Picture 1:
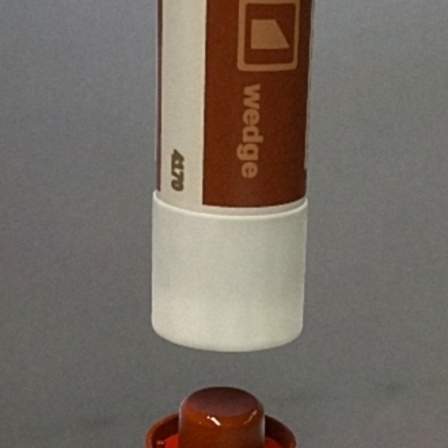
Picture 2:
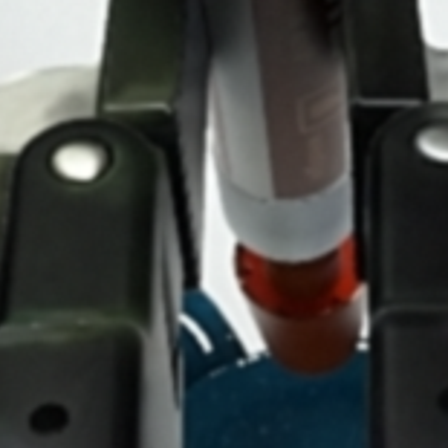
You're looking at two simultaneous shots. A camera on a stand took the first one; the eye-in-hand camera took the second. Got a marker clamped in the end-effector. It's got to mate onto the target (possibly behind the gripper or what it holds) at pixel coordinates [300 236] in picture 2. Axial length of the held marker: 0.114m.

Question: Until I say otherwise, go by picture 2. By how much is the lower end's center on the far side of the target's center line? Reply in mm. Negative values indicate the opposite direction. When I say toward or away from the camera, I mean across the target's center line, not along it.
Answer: 0.0
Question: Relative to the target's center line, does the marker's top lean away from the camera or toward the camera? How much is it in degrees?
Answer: toward, 5°
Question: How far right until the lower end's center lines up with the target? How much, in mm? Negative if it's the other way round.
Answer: 0.4
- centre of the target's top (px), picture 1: (222, 401)
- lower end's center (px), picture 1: (227, 327)
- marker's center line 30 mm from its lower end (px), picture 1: (234, 81)
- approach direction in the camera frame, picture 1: [-0.10, 0.90, 0.43]
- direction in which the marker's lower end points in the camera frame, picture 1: [-0.09, 0.93, 0.36]
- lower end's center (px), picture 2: (292, 196)
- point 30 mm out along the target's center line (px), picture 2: (284, 110)
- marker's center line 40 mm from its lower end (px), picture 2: (276, 33)
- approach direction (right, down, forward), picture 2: [0.05, 0.51, 0.86]
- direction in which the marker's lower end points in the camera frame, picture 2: [0.03, 0.44, 0.90]
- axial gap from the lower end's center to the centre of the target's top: 10.2 mm
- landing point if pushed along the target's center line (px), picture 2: (297, 236)
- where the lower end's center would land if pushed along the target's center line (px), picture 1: (225, 401)
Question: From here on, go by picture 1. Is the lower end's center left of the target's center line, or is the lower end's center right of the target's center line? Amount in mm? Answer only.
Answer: right, 0.4 mm
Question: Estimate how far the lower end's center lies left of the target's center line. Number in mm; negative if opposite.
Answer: -0.4
